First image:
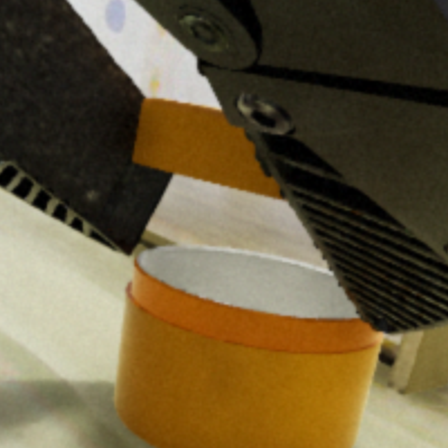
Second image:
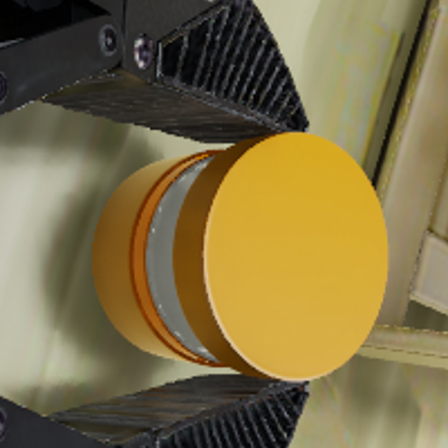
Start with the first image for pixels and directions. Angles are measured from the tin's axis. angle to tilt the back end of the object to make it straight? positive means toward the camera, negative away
+5°
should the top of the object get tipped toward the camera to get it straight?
yes
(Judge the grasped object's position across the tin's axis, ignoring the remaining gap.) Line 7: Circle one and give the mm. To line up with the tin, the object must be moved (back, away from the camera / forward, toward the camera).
Back, away from the camera, 1.8 mm
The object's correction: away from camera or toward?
Away from the camera.
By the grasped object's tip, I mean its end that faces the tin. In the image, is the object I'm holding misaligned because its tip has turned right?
No
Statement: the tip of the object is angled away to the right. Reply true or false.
false
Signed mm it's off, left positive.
1.2 mm
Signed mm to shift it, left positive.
-1.2 mm
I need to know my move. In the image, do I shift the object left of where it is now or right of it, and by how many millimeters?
Right of it, 1.2 mm
